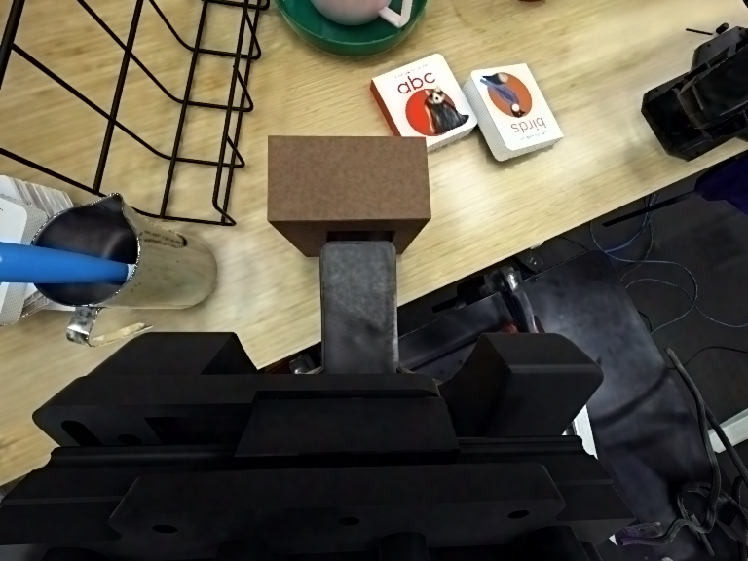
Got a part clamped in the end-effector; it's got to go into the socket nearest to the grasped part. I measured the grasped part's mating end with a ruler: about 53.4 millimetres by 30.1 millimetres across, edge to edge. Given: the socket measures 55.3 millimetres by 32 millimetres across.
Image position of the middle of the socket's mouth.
[359, 237]

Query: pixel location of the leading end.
[356, 245]

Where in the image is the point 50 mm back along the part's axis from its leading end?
[358, 315]

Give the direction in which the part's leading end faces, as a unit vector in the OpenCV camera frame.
[-0.04, -0.99, 0.16]

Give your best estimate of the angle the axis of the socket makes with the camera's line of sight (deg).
73°

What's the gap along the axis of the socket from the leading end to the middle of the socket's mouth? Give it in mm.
11 mm

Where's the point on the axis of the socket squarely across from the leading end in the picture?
[360, 250]

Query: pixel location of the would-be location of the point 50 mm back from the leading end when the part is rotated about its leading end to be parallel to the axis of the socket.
[359, 315]

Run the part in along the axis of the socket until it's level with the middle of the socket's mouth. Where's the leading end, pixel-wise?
[356, 231]

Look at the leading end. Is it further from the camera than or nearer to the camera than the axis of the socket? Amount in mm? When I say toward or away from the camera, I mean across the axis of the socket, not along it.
Unclear from this view: somewhere between 25 mm nearer and 13 mm nearer. I'd look again from closer, or from another side.

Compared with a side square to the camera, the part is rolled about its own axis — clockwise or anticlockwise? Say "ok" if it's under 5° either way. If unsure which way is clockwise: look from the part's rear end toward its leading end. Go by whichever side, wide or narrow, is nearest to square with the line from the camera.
ok

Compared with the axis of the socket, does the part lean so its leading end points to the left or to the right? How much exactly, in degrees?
Right, 1°

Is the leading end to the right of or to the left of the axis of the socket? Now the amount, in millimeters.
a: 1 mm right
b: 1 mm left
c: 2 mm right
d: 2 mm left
d

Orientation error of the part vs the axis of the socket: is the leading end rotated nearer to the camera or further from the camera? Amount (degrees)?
Further, 3°

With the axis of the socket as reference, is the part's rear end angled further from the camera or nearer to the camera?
Nearer
